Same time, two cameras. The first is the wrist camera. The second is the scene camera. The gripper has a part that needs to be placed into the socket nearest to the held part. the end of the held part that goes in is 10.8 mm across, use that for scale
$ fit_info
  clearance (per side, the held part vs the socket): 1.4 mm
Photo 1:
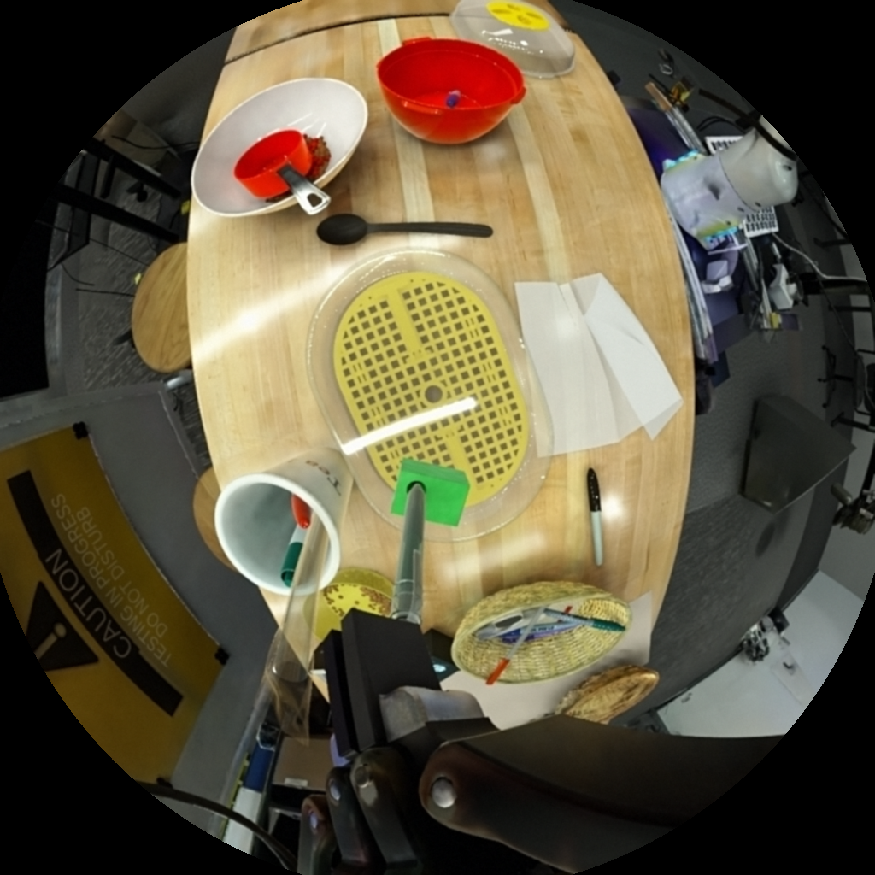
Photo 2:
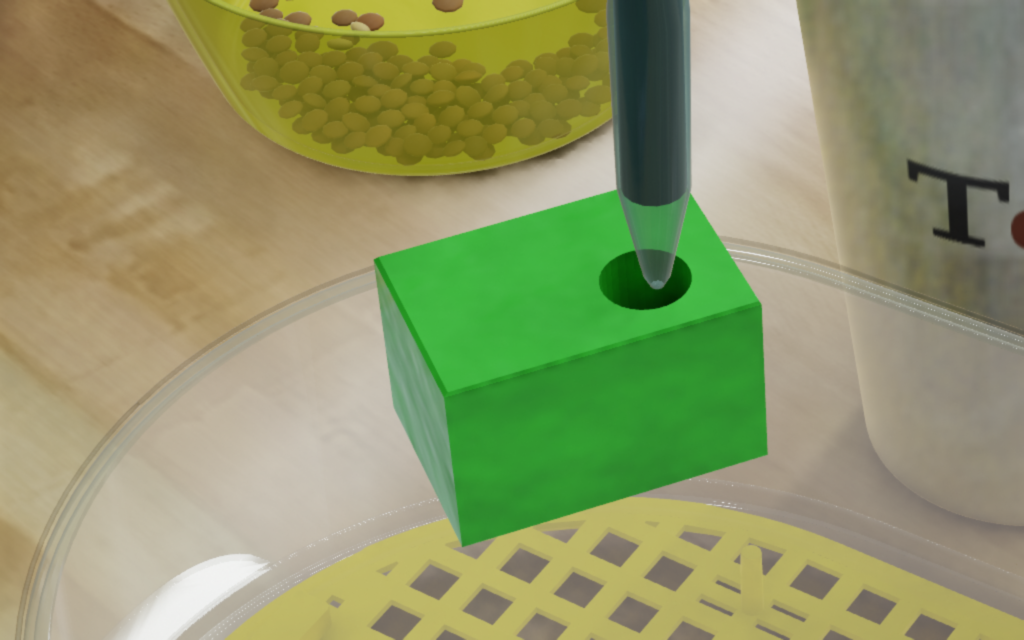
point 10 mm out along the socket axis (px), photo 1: [416, 496]

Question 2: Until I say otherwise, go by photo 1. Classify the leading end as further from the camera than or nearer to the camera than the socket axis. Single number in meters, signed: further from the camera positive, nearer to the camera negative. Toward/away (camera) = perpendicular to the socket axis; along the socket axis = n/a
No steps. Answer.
-0.0045

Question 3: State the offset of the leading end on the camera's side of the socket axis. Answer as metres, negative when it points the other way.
0.0045
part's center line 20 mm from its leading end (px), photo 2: [653, 174]
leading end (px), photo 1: [417, 485]
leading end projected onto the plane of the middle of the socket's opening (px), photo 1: [417, 484]

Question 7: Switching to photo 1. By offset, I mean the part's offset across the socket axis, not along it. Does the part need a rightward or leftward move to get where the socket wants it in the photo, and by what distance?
Leftward, 0.8 mm

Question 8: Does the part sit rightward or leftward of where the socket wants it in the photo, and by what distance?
Rightward, 0.8 mm

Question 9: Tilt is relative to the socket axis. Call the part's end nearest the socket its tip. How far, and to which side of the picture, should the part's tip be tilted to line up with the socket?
2° to the left

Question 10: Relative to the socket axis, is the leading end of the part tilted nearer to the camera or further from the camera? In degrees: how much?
0 degrees
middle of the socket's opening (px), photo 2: [645, 279]
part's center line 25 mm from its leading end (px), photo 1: [416, 500]
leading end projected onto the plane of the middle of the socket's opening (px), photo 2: [658, 297]
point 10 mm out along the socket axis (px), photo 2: [641, 226]
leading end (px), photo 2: [657, 284]
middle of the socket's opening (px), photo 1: [416, 490]
